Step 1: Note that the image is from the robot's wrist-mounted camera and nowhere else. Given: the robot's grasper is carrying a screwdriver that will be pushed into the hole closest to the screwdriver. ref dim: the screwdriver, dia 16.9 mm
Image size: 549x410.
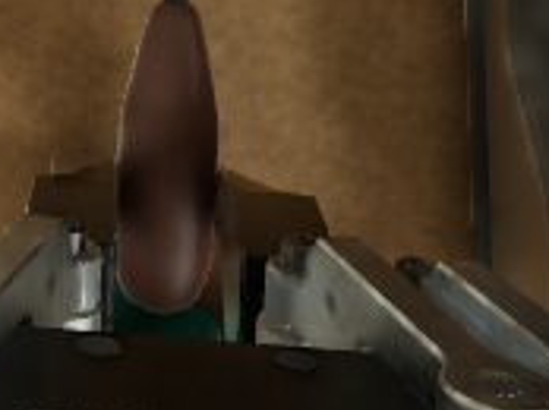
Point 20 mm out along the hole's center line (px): (171, 211)
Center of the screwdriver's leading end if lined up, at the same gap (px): (156, 317)
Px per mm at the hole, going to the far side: 3.2

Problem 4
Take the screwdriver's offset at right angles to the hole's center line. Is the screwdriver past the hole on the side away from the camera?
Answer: Yes

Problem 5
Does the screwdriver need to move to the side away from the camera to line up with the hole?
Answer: No
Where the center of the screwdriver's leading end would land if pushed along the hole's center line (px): (158, 306)
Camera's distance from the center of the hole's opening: 23.7 cm
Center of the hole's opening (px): (155, 325)
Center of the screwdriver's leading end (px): (160, 298)

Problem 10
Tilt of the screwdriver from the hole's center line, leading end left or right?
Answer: Right

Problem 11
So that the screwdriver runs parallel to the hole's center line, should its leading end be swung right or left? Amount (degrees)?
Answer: 5° left
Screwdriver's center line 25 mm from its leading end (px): (167, 156)
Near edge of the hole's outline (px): (150, 362)
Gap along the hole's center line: 2 mm

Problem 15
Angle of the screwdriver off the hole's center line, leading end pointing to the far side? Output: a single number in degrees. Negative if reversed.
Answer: -1
